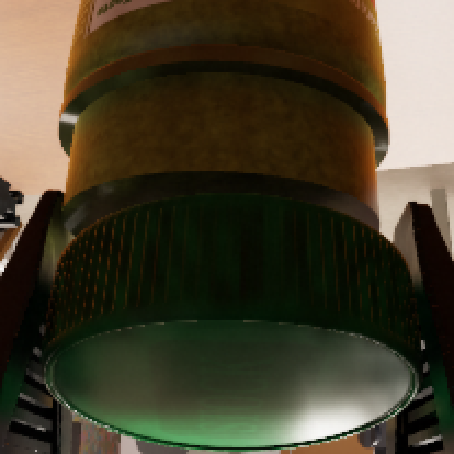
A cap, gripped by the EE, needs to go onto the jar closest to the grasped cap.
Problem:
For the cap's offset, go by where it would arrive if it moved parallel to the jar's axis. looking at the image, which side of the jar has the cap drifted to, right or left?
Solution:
right
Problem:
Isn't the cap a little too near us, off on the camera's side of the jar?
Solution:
No
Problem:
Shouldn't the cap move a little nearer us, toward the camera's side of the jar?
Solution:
Yes
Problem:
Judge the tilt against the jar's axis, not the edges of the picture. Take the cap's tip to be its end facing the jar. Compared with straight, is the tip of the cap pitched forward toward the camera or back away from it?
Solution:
The tip is pitched back away from the camera.
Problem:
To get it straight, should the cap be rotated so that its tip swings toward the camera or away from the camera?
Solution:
Toward the camera
